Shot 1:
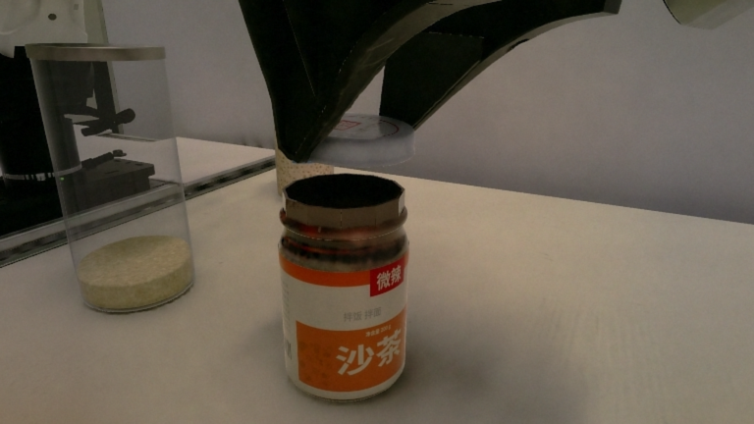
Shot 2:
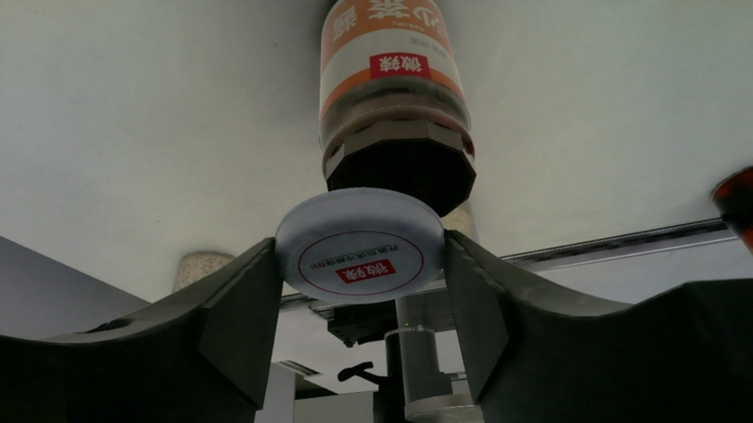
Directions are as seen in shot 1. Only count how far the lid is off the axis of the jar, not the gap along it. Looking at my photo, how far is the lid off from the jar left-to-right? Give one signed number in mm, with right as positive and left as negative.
+3.3 mm
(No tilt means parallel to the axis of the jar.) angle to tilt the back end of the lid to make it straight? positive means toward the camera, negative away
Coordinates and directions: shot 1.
-3.0°
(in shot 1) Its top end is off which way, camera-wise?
Toward the camera.
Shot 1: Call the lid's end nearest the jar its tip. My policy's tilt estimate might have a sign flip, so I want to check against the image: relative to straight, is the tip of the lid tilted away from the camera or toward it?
The tip is tilted away from the camera.
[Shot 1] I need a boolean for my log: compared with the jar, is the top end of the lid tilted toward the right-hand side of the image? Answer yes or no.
yes
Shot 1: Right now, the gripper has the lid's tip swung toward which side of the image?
Left
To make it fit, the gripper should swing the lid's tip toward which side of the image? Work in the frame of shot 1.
Right
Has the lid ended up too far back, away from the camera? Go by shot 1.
Yes
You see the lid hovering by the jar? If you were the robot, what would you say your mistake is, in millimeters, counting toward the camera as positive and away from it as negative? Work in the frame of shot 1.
-19.7 mm
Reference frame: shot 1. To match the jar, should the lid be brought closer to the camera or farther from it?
Closer
